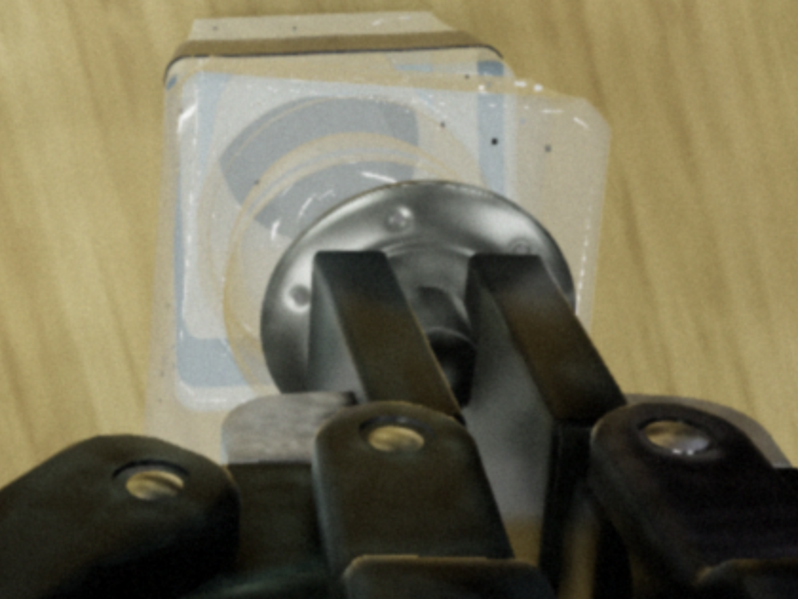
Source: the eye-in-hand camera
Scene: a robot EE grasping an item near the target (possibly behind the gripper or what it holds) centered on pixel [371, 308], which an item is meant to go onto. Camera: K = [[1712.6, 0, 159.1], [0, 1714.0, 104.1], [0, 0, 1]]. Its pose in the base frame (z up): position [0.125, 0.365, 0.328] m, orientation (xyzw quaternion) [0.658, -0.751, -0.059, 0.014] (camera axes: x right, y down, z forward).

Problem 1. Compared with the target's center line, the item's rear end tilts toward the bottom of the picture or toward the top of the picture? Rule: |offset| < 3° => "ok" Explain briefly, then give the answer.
Leading end at [417, 319]
10 mm back along its center line: [433, 374]
If it were straight, that would be at [426, 344]
The difference has a component of 31.7 px toward the bottom of the picture
At about 10.32 px/mm, that's 31.7 / 10.32 = 3.1 mm
Its rear end leans asin(3.1 / 10) = 18° that way, so its leading end points toward the top of the picture
=> down

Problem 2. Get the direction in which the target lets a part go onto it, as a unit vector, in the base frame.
[0.00, 0.00, -1.00]

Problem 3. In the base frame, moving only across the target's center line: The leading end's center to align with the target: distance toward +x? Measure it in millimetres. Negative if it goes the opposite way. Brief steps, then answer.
Move to the right ≈ -4.1 mm, along [-0.13, -0.99, 0.00]
Move toward the bottom of the picture ≈ 0.5 mm, along [-0.99, 0.13, 0.00]
x: -4.1 × -0.13 + 0.5 × -0.99 = 0.0 mm
=> 0.0

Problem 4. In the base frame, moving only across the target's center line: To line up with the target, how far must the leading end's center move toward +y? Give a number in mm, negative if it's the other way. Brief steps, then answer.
Move to the right ≈ -4.1 mm, along [-0.13, -0.99, 0.00]
Move toward the bottom of the picture ≈ 0.5 mm, along [-0.99, 0.13, 0.00]
y: -4.1 × -0.99 + 0.5 × 0.13 = 4.1 mm
=> 4.1

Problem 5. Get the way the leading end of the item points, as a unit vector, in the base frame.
[0.31, 0.03, -0.95]

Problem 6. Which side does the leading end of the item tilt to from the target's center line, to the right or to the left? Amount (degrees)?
left, 4°

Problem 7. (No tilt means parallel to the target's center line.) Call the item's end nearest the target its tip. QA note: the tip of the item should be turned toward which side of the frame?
Right

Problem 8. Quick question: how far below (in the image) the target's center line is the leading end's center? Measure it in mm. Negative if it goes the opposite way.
-0.5

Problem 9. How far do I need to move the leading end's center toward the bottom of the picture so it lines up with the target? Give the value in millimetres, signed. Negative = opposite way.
0.5

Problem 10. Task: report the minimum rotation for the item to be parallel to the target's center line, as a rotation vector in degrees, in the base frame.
[-2, 18, 0]

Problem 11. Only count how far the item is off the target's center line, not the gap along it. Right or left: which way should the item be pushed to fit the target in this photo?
It should be pushed to the left.

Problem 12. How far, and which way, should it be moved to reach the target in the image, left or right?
4.1 mm left

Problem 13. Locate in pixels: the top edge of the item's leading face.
[428, 178]

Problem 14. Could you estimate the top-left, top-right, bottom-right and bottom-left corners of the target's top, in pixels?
[166, 72], [615, 104], [574, 539], [138, 503]

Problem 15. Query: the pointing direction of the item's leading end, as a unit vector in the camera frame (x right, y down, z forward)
[-0.02, -0.41, 0.91]

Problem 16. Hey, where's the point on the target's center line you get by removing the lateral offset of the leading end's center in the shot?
[376, 323]

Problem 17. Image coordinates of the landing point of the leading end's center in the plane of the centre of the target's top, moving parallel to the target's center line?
[411, 304]
